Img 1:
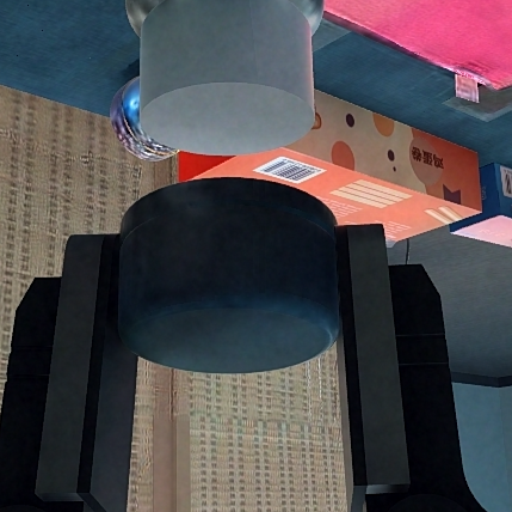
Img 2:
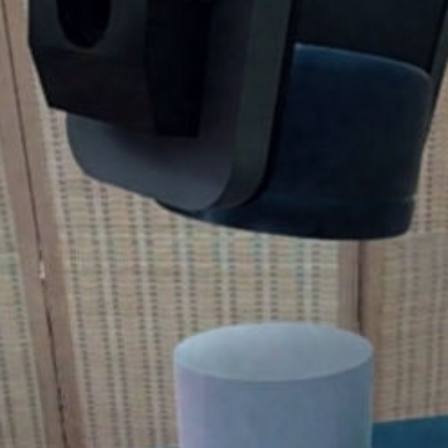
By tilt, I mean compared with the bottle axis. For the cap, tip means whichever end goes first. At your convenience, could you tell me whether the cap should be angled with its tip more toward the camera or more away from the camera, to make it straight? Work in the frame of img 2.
Toward
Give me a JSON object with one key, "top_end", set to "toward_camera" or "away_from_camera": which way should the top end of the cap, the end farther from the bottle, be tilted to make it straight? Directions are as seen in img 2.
{"top_end": "away_from_camera"}
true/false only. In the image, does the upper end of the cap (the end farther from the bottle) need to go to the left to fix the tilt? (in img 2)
true
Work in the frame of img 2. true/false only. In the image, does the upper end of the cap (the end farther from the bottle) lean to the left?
false
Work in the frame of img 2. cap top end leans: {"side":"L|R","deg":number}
{"side":"R","deg":7.2}
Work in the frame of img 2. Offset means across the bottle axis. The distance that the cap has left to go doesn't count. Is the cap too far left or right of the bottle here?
right
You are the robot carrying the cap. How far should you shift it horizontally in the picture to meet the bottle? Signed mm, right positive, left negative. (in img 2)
-1.3 mm
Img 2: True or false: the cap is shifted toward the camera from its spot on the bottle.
True
